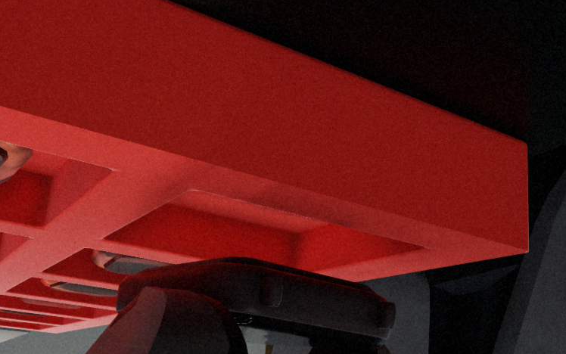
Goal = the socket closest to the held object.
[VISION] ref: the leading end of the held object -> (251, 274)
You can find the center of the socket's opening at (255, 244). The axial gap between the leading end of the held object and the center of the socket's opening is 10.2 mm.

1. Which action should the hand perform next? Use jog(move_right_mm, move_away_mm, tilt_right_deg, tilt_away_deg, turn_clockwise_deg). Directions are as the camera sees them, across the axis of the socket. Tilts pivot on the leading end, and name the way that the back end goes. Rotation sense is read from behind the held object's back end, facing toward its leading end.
jog(0.1, 22.0, 2, -2, 0)
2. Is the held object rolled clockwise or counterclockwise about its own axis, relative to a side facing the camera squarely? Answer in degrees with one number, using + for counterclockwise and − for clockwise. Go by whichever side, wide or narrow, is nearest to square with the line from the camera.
-32
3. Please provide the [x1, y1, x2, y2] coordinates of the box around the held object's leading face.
[131, 247, 387, 291]
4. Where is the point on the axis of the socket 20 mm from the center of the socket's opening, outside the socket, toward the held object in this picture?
(246, 340)
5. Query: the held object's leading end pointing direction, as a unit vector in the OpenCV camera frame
[0.12, -0.97, 0.23]
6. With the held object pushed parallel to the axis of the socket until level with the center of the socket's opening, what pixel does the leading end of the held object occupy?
(257, 218)
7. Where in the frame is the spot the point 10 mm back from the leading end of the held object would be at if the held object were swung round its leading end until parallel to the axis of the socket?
(246, 331)
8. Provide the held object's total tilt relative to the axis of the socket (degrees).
3
